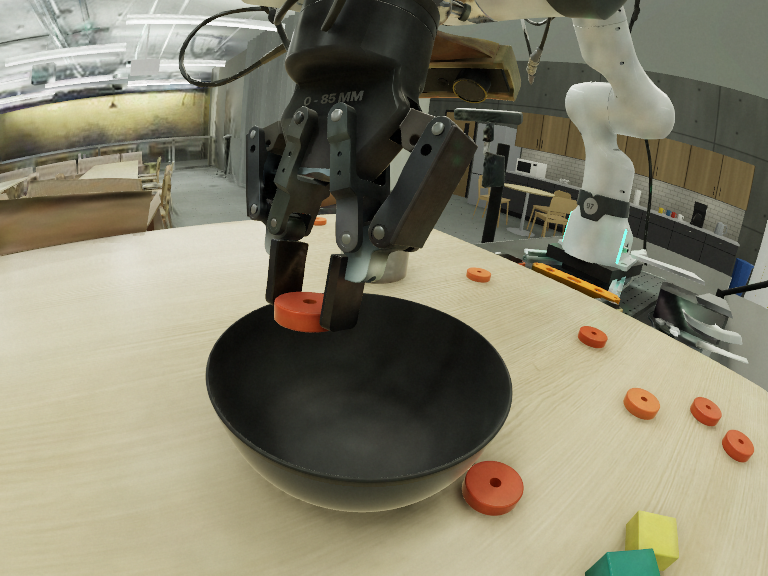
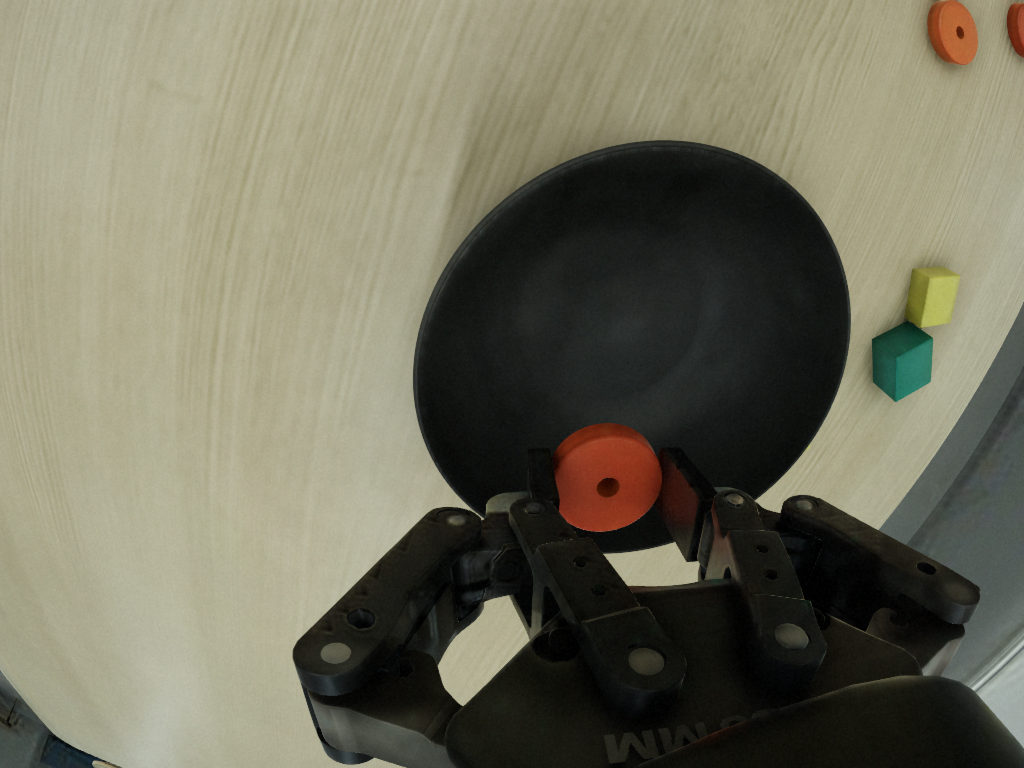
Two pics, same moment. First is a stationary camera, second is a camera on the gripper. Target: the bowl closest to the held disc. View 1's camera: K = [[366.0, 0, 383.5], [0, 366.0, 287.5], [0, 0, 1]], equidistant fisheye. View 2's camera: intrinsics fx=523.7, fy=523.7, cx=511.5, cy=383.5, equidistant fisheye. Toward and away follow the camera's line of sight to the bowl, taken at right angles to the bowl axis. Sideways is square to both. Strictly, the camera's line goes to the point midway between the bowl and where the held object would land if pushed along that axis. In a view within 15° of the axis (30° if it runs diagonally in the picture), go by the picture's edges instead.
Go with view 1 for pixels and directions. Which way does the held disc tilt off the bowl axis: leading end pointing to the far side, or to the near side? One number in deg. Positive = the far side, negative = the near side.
-8
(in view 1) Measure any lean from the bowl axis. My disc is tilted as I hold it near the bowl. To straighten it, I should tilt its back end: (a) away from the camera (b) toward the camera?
b
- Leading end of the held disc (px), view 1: [308, 319]
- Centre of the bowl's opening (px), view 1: [361, 355]
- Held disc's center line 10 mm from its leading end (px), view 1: [309, 301]
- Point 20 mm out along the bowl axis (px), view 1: [364, 324]
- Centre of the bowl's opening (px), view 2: [658, 389]
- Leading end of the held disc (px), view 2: [601, 470]
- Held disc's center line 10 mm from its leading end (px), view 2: [607, 487]
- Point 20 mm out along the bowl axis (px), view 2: [677, 421]
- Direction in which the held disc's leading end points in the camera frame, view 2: [-0.02, -0.38, 0.93]
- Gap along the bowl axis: 20.1 mm
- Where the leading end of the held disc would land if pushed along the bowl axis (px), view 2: [589, 436]
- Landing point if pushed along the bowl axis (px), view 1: [308, 351]
